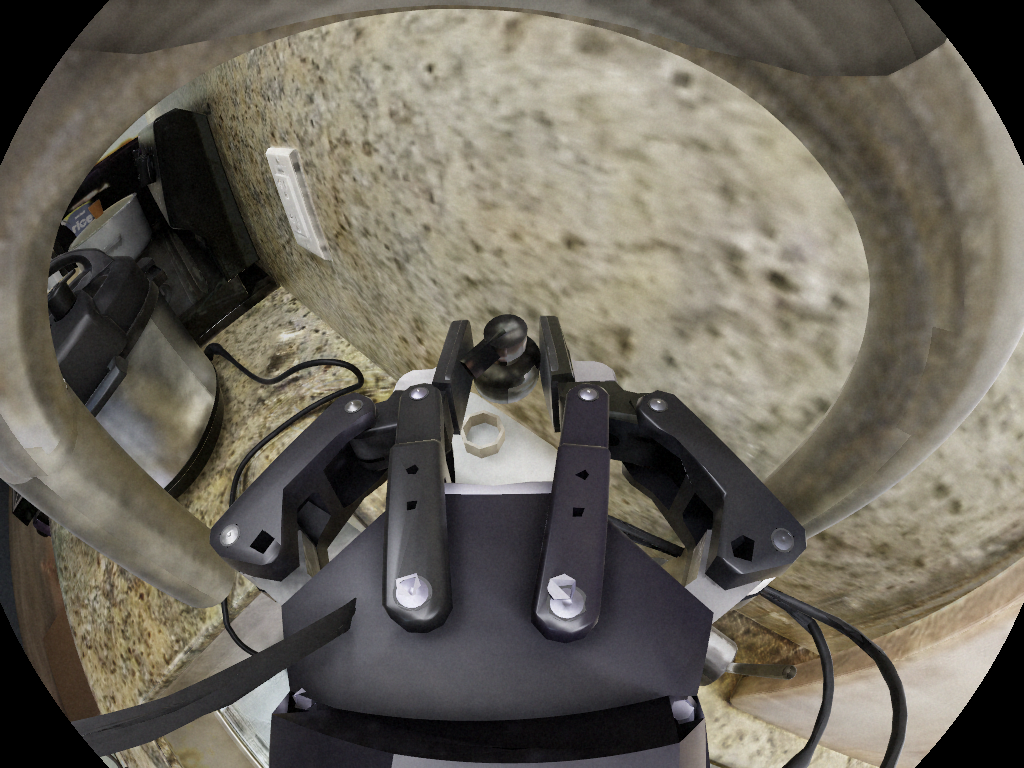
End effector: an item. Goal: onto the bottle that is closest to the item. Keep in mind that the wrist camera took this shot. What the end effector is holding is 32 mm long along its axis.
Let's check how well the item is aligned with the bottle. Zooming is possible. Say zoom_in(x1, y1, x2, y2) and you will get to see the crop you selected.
zoom_in(400, 260, 650, 510)
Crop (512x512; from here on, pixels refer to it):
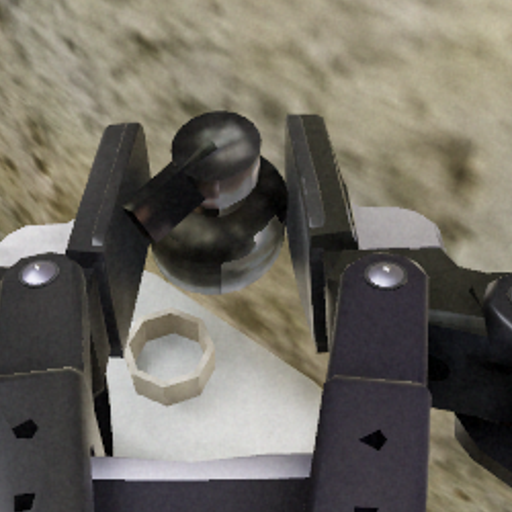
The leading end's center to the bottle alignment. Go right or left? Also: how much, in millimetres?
11.8 mm left
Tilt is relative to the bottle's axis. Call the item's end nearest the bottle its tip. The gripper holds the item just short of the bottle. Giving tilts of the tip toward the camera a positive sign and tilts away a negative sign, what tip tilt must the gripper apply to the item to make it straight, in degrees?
+10°
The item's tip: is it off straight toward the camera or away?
Away, by 10°.
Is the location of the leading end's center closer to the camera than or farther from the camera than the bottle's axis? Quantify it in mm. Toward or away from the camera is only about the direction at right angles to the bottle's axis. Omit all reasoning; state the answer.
5.6 mm farther
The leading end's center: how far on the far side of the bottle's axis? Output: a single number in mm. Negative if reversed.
5.6
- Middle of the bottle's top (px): (167, 345)
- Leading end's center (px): (217, 237)
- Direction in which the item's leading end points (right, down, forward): [0.00, 0.46, 0.89]
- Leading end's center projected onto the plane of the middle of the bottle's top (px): (220, 319)
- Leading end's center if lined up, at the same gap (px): (156, 266)
